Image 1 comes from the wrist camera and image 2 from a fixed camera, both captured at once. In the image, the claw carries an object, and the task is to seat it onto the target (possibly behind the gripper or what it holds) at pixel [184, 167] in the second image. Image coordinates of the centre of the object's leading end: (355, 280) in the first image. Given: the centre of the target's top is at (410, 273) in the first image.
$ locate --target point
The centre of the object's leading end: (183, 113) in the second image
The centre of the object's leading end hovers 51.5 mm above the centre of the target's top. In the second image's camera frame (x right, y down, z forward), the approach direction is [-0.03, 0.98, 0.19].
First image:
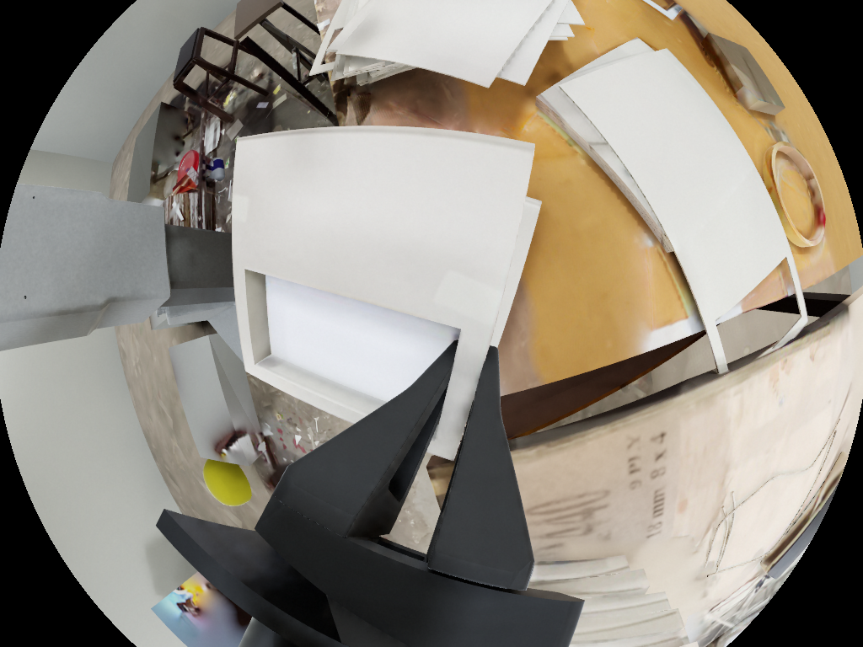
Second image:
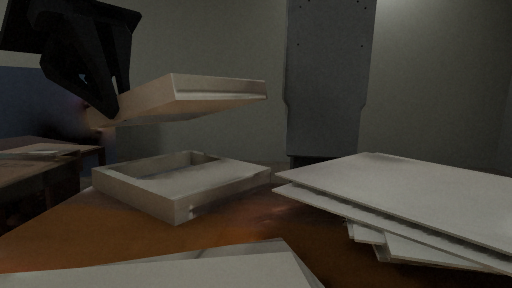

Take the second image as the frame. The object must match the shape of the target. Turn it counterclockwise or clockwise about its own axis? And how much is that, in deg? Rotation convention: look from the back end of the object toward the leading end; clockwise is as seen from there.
clockwise, 3.2°
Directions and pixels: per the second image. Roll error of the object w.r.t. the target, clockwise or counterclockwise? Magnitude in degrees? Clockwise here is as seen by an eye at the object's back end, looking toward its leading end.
counterclockwise, 3.2°
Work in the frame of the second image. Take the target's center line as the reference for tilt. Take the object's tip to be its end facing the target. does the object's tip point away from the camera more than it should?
no
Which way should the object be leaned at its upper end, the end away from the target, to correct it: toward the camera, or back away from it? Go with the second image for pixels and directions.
Toward the camera
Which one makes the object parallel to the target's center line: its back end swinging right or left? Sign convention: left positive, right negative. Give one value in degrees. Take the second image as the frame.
-10.2
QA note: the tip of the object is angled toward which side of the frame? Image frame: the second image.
Right
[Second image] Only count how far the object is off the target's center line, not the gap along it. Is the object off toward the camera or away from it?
away
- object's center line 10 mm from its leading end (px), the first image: (342, 286)
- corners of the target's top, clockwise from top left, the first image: (354, 161), (542, 200), (476, 406), (307, 338)
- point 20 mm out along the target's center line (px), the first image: (398, 271)
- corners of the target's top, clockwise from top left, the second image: (90, 168), (190, 149), (271, 167), (174, 201)
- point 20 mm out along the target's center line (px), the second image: (184, 147)
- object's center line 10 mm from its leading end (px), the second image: (181, 102)
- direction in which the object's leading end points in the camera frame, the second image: [0.19, 0.98, 0.03]
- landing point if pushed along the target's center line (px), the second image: (184, 165)
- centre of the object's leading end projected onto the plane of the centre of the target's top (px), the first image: (398, 283)
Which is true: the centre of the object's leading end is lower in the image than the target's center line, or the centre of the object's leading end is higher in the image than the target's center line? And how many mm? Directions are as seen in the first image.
lower, 6.3 mm
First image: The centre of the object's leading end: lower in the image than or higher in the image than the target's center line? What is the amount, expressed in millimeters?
lower, 6.3 mm
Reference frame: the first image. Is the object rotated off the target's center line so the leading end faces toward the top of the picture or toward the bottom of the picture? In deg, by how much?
up, 15.4°
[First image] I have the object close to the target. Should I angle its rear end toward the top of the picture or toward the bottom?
Top
